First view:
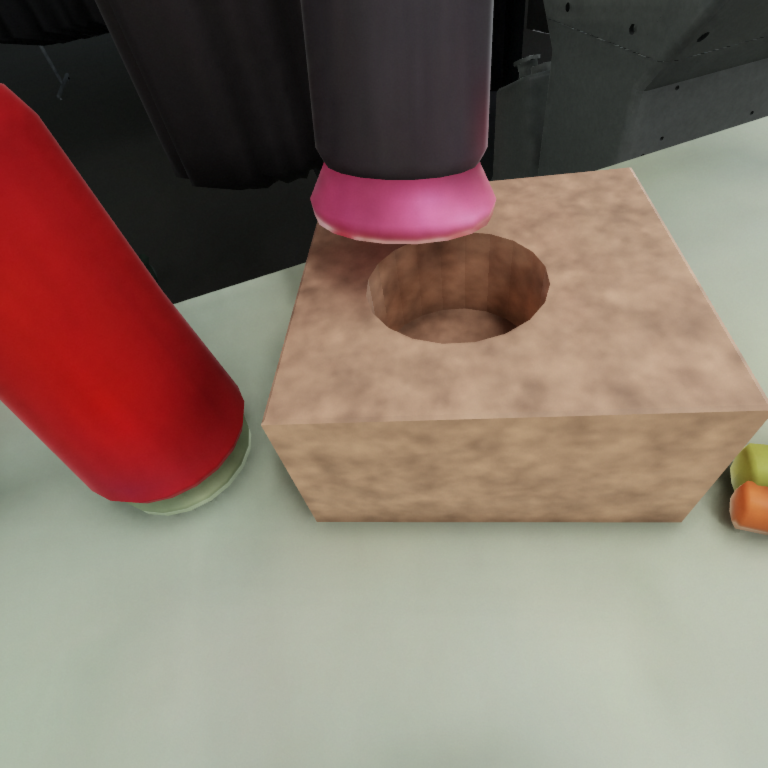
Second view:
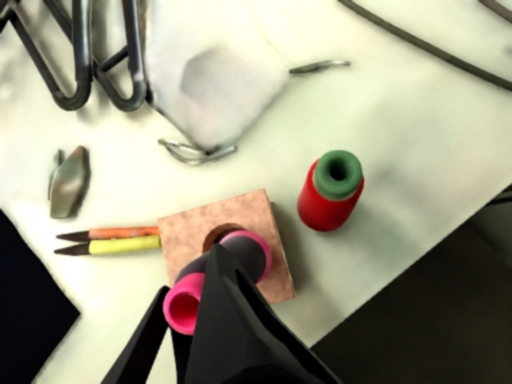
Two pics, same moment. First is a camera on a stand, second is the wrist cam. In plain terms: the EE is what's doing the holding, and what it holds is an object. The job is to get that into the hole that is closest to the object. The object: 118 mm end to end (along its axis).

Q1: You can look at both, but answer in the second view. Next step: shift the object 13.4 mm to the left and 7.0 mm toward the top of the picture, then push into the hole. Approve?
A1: No. Tilt the object's rear end 3° to the right and 12° toward the top of the picture, pivoting on its leading end. Then make that move, and slide it straight in.
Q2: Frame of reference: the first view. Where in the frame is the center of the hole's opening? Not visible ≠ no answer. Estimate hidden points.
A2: (455, 281)
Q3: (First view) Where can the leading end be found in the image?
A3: (402, 210)
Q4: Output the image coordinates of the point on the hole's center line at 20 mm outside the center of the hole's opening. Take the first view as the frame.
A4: (453, 200)
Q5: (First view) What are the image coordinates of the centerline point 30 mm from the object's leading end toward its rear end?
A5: (404, 50)
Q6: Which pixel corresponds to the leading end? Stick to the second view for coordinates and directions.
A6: (243, 258)
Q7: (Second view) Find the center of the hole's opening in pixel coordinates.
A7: (229, 249)
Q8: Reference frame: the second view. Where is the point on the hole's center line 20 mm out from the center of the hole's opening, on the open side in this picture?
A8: (223, 247)
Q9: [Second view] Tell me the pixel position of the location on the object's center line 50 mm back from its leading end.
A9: (225, 273)
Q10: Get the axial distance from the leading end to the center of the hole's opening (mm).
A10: 13.1 mm
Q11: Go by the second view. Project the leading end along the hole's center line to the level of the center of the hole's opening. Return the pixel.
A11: (246, 258)
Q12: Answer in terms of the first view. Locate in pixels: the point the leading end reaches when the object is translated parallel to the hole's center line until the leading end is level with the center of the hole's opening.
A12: (408, 259)
